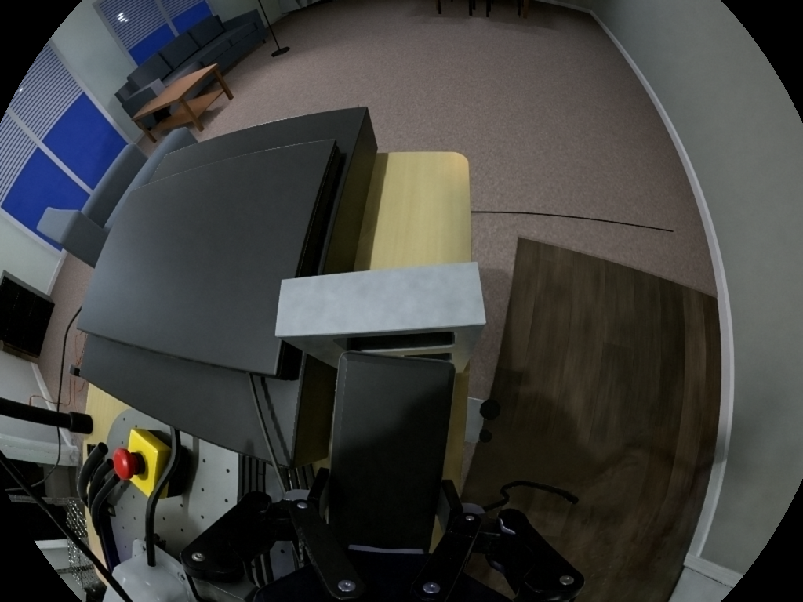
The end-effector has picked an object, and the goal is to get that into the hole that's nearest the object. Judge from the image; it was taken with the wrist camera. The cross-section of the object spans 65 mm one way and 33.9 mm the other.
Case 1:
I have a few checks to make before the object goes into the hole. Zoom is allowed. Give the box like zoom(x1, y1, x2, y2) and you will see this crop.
zoom(210, 192, 620, 602)
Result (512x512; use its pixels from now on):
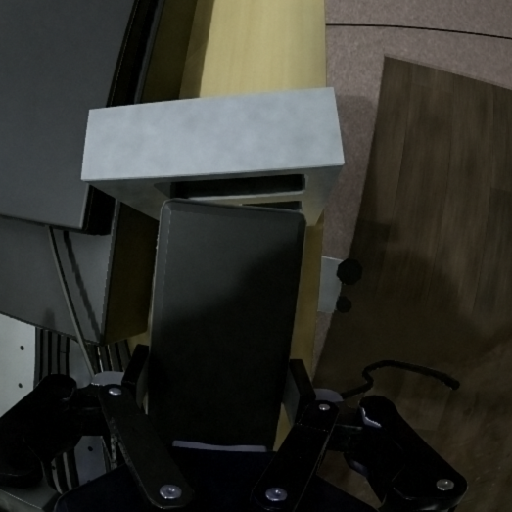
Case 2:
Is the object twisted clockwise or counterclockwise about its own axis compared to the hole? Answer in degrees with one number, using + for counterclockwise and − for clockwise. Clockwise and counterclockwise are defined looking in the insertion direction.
-11
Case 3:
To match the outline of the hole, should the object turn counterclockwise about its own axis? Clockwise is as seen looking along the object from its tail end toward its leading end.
Yes
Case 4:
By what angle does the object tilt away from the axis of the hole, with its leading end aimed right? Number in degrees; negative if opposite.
8
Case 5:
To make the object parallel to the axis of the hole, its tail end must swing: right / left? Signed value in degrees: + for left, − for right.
-8
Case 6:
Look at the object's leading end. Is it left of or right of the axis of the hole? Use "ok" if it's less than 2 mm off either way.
ok
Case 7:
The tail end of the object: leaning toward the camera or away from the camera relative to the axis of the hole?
Away
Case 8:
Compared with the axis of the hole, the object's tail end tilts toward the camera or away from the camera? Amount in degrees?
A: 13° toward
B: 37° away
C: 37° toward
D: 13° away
D
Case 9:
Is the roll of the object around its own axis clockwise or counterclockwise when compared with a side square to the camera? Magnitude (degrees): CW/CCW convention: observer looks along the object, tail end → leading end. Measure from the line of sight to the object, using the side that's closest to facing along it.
Clockwise, 3°
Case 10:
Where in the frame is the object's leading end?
[234, 204]
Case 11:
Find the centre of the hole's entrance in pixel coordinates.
[233, 189]
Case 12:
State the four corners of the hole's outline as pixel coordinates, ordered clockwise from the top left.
[149, 183], [309, 173], [305, 193], [173, 201]
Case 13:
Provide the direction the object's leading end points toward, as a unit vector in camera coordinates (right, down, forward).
[0.10, -0.98, 0.16]
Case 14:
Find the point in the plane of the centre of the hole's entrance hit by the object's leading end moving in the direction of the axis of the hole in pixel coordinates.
[234, 191]
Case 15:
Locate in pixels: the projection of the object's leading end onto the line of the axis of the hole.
[233, 203]
